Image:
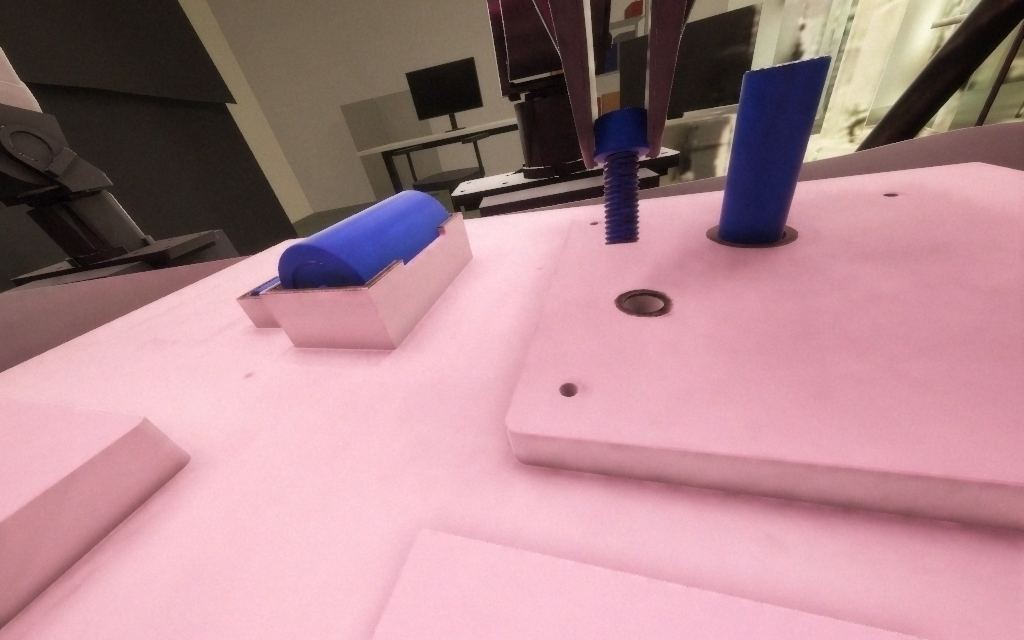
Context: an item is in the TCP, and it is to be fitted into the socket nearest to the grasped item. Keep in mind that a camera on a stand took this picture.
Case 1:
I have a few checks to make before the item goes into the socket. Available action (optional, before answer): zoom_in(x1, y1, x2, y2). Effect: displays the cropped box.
zoom_in(510, 110, 750, 350)
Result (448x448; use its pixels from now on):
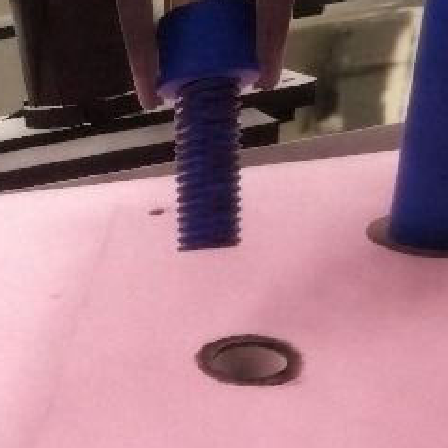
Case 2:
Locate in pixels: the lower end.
[209, 249]
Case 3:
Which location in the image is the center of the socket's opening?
[249, 359]
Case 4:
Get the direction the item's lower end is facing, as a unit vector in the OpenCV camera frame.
[0.08, 0.98, 0.18]
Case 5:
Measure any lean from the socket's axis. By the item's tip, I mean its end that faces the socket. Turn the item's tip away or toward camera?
away
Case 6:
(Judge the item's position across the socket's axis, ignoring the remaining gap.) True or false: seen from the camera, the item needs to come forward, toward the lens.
True
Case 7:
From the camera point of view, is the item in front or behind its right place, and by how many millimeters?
Behind, 9.8 mm
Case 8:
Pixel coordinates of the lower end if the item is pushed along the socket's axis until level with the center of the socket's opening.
[208, 323]
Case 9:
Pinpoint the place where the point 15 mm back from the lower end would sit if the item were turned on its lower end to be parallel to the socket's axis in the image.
[209, 129]
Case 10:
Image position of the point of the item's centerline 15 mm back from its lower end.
[207, 129]
